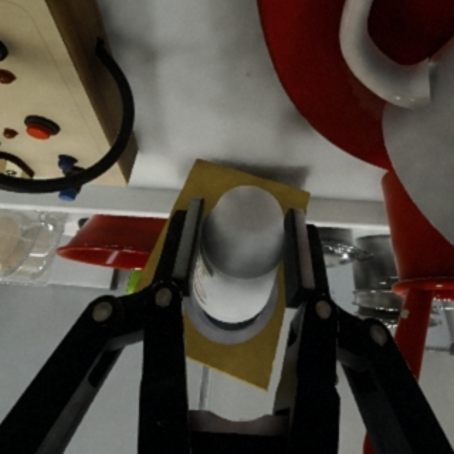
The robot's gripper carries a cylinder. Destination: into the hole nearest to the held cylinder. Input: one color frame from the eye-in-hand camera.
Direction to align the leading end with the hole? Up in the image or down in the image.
down
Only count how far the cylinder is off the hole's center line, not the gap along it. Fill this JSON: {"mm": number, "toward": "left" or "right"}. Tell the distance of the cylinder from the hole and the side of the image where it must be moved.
{"mm": 1.4, "toward": "left"}
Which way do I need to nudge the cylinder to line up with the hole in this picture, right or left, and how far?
Left, 1.4 mm
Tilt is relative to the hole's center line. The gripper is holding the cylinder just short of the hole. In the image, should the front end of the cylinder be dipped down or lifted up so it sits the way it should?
up
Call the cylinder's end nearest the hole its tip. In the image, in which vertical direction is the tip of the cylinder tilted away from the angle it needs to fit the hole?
Down
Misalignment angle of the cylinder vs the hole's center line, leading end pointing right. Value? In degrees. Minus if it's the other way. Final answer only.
-7.6
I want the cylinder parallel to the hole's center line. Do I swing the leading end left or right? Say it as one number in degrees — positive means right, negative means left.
7.6
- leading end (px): (232, 277)
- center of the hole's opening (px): (230, 285)
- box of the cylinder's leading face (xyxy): [192, 240, 271, 322]
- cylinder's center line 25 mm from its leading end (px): (237, 257)
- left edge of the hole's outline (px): (191, 285)
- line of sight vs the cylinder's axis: 22.2°
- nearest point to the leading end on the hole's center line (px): (230, 284)
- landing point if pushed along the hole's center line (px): (233, 279)
